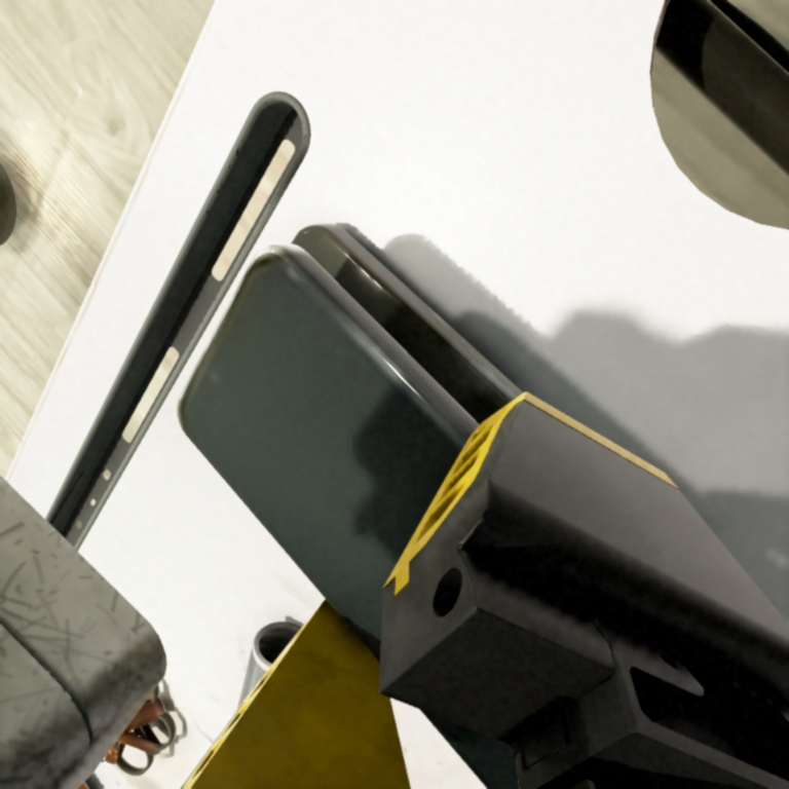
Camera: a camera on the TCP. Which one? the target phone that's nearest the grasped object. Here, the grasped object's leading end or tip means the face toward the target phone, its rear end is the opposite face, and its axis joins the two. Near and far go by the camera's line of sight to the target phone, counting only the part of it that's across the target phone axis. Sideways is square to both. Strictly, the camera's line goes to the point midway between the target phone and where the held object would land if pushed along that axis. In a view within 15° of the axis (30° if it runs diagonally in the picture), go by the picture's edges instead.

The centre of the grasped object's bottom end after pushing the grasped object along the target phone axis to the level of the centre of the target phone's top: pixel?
(449, 470)

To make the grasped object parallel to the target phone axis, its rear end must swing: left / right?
right

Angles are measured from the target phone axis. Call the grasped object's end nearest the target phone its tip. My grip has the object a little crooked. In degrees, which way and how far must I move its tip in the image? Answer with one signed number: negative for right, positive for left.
5.7°

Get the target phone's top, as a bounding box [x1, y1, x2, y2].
[201, 211, 723, 716]

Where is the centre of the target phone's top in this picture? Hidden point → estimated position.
(424, 475)

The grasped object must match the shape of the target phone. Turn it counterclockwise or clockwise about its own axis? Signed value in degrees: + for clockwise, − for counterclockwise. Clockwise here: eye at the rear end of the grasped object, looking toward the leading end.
0.3

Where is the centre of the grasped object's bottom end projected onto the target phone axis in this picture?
(380, 521)

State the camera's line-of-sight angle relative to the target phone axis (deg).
32.5

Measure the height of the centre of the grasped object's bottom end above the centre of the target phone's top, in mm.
32.3

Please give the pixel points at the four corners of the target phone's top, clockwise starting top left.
(306, 211), (723, 592), (530, 716), (201, 388)

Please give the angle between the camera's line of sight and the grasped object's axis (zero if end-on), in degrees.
37.5

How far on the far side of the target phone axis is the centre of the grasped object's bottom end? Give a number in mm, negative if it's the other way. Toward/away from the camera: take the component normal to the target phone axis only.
-7.9

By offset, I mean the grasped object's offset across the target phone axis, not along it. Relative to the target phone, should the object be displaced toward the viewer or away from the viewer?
Away from the viewer

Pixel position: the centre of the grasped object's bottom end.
(409, 517)
